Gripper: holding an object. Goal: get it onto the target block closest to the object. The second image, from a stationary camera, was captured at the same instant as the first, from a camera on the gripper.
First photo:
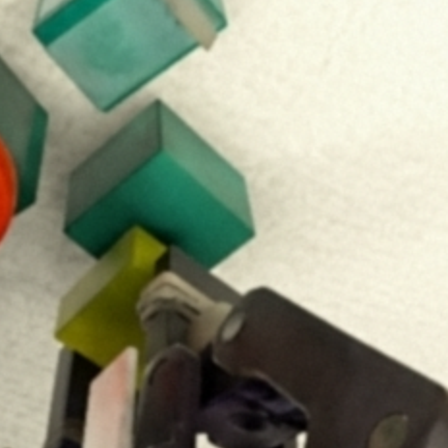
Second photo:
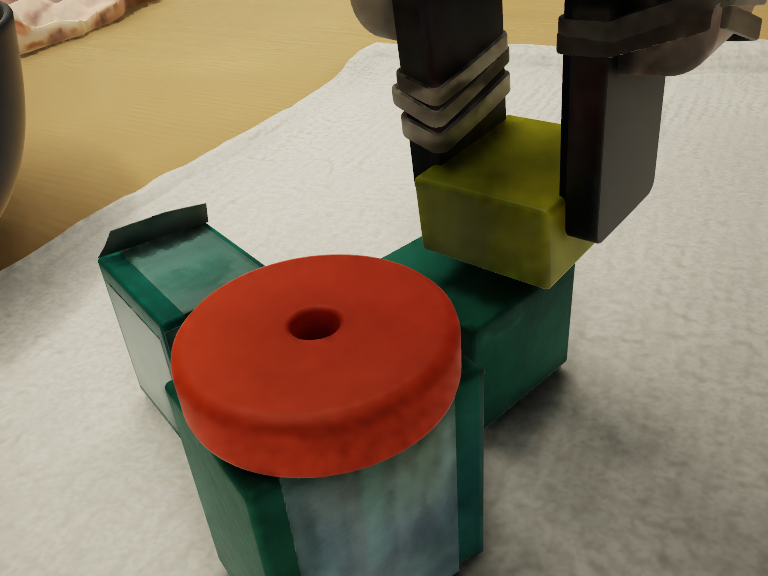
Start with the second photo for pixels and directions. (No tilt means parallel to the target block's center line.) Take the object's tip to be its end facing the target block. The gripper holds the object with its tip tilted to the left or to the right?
The tip is tilted to the right.
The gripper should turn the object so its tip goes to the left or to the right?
So the tip goes to the left.
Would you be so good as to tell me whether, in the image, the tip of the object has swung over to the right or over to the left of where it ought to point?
It has swung 4° over to the right.
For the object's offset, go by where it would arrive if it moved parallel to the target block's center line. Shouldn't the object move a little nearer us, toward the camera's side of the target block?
No
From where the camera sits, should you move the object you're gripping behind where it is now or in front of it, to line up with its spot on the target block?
Behind
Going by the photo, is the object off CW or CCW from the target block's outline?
It's off 5° CCW.
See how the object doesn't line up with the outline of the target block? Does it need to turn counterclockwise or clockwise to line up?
clockwise
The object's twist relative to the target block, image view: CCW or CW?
CCW
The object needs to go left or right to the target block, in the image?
Left
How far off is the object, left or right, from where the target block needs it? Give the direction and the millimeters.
12 mm right
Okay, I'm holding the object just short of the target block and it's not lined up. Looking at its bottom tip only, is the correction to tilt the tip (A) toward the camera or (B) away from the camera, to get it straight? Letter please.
A
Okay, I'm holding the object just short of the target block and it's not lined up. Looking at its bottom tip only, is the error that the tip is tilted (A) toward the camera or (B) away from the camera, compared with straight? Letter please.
B
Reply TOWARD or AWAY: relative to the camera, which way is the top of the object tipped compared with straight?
TOWARD
